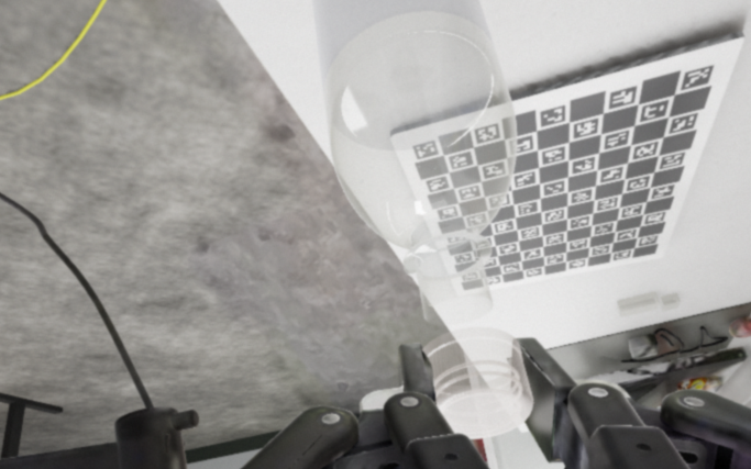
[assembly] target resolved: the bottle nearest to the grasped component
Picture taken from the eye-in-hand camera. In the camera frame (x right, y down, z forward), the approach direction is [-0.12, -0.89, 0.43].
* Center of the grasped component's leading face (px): x=468, y=358
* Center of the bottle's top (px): x=448, y=263
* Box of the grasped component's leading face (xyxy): [417, 326, 520, 385]
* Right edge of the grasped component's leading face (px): x=520, y=349
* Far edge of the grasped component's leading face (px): x=474, y=384
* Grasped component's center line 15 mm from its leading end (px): x=477, y=401
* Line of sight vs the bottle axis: 62°
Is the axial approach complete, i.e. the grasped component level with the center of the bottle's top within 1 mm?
No
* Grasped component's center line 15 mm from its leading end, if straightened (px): x=479, y=406
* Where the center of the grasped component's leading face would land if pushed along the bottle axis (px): x=444, y=248
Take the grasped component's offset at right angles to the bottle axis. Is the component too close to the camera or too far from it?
Too close
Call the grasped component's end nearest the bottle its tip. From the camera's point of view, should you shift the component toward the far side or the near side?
The far side
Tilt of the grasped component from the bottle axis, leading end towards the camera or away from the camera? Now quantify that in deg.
Away, 16°
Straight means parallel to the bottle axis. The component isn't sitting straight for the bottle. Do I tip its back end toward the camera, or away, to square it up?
Away
